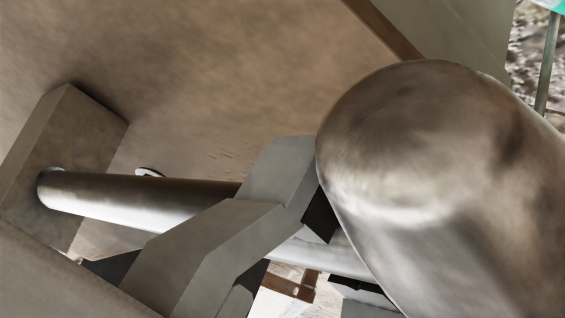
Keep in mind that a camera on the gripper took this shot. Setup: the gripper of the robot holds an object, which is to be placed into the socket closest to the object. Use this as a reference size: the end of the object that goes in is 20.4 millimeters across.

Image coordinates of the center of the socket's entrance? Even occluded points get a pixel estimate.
(55, 186)
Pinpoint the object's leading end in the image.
(57, 189)
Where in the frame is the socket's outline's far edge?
(74, 183)
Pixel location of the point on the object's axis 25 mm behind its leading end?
(75, 192)
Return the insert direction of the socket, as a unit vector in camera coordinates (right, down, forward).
[-0.72, 0.12, 0.68]
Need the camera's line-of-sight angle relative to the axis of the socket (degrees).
24
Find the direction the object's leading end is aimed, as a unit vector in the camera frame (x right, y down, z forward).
[-0.65, -0.01, 0.76]
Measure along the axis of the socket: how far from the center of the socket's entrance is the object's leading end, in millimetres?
6.6 mm
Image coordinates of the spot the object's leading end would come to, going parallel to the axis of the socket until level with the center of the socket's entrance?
(51, 190)
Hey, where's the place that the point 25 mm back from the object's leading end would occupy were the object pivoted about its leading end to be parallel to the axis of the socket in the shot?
(80, 185)
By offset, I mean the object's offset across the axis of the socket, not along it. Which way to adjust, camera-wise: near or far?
Far.
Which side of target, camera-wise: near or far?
Near.
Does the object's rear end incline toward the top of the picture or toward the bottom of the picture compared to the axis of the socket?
Down
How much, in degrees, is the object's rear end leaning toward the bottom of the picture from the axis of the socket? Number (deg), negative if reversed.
6
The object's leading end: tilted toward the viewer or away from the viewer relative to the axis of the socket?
Away
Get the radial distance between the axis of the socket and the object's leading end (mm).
2.6
